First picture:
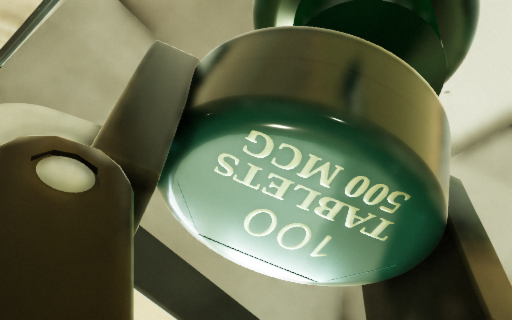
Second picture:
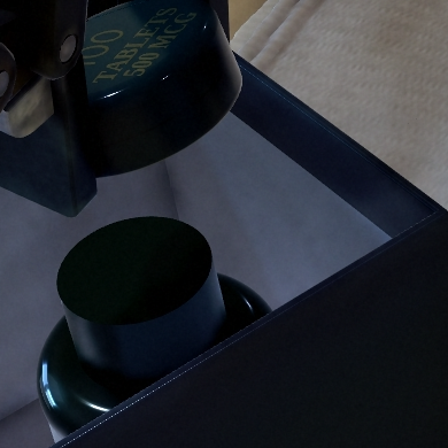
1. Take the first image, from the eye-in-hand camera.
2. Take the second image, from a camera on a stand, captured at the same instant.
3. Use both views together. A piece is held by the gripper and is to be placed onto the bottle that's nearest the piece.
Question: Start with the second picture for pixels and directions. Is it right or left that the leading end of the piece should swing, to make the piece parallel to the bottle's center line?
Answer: Left
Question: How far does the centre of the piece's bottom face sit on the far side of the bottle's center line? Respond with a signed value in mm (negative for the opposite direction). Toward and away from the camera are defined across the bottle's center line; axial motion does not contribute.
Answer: 5.5
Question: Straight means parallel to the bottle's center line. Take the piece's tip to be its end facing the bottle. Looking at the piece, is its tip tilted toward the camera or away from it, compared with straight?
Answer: toward
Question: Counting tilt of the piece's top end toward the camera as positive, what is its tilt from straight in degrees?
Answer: -11.4°
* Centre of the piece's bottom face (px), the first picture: (312, 131)
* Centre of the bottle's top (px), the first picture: (363, 74)
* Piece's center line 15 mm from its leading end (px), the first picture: (290, 212)
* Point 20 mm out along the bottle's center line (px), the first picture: (364, 133)
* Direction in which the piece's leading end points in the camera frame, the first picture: [0.25, -0.75, 0.61]
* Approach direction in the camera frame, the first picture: [0.13, -0.60, 0.79]
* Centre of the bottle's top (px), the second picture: (134, 269)
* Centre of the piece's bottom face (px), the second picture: (145, 117)
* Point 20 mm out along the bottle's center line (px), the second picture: (112, 191)
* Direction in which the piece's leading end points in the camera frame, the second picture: [0.39, 0.78, 0.48]
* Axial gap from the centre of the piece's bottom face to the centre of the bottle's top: 30.7 mm
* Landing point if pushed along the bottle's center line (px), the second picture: (176, 239)
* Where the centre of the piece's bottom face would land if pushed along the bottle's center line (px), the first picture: (322, 38)
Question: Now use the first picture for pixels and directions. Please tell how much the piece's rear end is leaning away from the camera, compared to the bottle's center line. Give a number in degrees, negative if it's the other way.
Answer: 12.6
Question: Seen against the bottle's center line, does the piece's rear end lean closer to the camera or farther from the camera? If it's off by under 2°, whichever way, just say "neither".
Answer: Farther
